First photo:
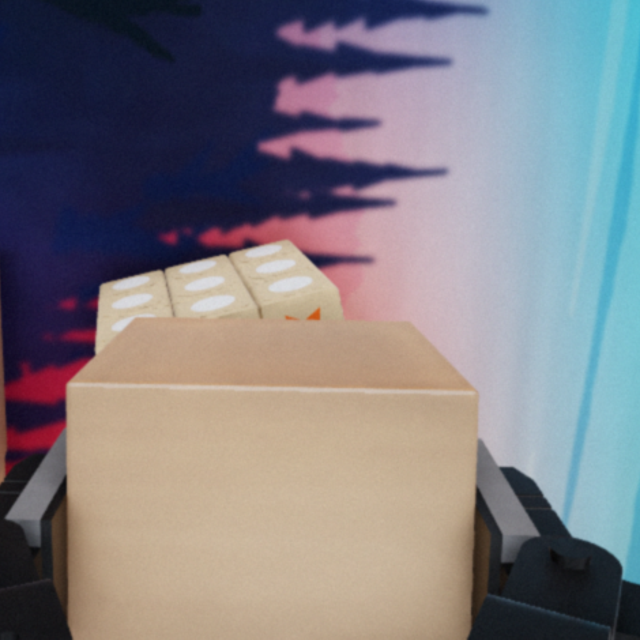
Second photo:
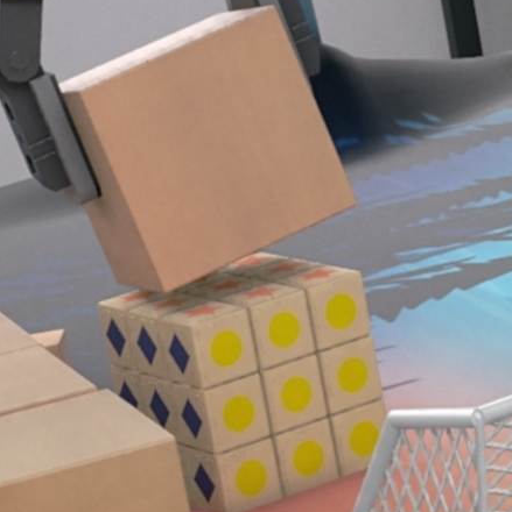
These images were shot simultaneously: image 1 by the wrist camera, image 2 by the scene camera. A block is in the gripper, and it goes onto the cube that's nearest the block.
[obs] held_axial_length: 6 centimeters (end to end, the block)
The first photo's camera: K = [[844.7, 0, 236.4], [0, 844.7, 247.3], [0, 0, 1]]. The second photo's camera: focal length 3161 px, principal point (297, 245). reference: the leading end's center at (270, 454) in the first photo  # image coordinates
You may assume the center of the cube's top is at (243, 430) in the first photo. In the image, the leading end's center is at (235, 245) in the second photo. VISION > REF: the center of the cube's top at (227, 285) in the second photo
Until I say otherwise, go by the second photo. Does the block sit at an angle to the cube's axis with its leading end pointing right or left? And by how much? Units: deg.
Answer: right, 12 degrees
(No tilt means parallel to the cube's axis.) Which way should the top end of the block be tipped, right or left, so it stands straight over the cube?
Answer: It should be tipped right.
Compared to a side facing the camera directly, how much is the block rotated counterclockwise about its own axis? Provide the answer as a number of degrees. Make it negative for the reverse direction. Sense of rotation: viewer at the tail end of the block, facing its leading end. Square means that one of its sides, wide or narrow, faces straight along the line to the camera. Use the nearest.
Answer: 13
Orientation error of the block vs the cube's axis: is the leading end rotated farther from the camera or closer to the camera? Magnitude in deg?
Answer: closer, 4 degrees
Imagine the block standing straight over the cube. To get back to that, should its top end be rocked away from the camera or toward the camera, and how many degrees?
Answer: Toward the camera, 4 degrees.
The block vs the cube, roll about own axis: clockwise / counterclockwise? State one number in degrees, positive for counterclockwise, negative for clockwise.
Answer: -13
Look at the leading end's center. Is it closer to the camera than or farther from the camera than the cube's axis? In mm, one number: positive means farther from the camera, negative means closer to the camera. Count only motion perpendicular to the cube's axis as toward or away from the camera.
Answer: 0.0
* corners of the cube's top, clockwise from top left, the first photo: (92, 348), (339, 285), (382, 505), (152, 569)
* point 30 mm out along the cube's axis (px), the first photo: (266, 494)
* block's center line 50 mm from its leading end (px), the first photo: (268, 556)
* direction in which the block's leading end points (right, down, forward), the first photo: [0.05, -0.08, 1.00]
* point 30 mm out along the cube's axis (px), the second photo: (207, 182)
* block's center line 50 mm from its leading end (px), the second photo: (165, 82)
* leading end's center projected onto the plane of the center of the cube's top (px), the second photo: (242, 282)
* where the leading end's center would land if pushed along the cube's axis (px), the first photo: (261, 434)
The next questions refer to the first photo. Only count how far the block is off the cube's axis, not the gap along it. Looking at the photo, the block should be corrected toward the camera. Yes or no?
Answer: Yes
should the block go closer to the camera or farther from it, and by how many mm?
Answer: closer to the camera, 2.5 mm
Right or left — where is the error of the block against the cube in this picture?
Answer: Right
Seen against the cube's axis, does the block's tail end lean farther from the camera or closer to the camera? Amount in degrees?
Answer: closer, 11 degrees
